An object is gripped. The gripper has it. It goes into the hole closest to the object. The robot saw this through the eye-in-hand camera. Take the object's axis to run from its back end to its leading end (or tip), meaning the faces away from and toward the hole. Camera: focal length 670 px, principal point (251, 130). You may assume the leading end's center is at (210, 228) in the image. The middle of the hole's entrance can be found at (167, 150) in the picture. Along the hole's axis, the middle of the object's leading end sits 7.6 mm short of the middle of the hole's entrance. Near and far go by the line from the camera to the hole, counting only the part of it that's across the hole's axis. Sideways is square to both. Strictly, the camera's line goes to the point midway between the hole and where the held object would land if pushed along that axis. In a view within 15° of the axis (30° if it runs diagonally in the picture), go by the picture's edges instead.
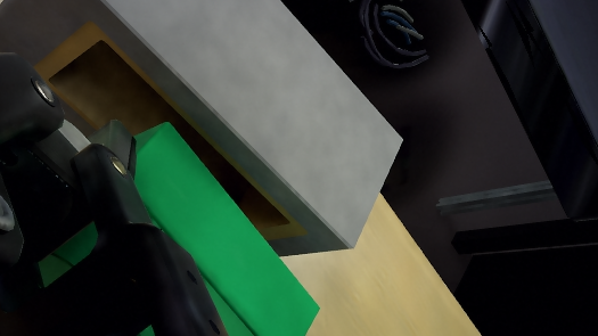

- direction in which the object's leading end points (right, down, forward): [0.49, -0.60, 0.63]
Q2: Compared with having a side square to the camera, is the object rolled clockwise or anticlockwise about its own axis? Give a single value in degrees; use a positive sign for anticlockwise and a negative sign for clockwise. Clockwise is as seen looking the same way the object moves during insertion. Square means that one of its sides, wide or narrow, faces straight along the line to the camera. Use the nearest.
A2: -23
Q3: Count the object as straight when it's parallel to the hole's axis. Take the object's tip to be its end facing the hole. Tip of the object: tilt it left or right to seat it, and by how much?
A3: Left by 5°
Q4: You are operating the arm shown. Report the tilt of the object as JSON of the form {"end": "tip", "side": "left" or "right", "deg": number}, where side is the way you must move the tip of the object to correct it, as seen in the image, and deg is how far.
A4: {"end": "tip", "side": "left", "deg": 5}
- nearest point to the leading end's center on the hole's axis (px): (152, 173)
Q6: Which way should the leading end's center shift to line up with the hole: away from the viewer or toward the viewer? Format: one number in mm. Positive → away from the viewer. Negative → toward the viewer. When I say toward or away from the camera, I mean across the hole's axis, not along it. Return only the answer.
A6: -8
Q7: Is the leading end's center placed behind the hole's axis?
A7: yes
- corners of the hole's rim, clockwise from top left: (47, 79), (101, 38), (291, 223), (218, 235)
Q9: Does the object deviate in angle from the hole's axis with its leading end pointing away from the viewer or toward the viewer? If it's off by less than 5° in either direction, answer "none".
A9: away
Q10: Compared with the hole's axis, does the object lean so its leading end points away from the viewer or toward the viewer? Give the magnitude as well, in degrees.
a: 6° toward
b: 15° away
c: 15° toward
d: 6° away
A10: d
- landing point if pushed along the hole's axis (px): (224, 205)
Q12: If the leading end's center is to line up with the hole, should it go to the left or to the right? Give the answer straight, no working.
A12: left
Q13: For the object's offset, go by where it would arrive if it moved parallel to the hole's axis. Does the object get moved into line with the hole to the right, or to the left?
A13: left
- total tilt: 8°
